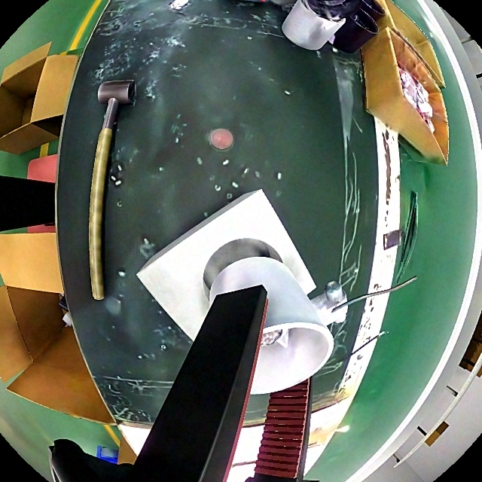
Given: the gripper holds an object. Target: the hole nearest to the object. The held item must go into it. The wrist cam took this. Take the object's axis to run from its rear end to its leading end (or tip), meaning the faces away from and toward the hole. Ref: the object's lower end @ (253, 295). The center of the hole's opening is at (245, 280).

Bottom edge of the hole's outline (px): (245, 317)
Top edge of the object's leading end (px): (256, 256)
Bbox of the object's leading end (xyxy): [209, 256, 294, 325]
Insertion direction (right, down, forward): [-0.20, -0.15, 0.97]
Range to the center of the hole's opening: 14.4 cm
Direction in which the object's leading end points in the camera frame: [-0.14, -0.39, 0.91]
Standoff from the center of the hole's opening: 10.7 mm
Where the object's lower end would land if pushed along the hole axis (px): (249, 289)
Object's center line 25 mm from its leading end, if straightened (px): (265, 312)
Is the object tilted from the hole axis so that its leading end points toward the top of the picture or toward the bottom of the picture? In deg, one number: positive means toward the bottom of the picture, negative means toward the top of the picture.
-14
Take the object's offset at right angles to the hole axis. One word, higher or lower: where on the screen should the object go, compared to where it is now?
higher
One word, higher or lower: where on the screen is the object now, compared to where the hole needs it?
lower
